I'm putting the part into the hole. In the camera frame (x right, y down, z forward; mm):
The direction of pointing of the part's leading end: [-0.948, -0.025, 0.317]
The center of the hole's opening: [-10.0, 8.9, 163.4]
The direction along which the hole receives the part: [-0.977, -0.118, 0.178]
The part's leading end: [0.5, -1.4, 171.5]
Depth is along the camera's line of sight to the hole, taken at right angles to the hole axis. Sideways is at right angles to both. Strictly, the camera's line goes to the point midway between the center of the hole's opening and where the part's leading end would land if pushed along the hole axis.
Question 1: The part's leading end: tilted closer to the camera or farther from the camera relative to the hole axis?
farther
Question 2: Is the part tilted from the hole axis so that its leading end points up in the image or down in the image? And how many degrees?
5° down
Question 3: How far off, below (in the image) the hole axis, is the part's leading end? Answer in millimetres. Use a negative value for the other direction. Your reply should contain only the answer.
-11.7
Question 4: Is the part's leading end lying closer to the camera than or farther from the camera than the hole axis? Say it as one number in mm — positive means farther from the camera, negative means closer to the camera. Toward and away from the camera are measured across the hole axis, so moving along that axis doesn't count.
9.3
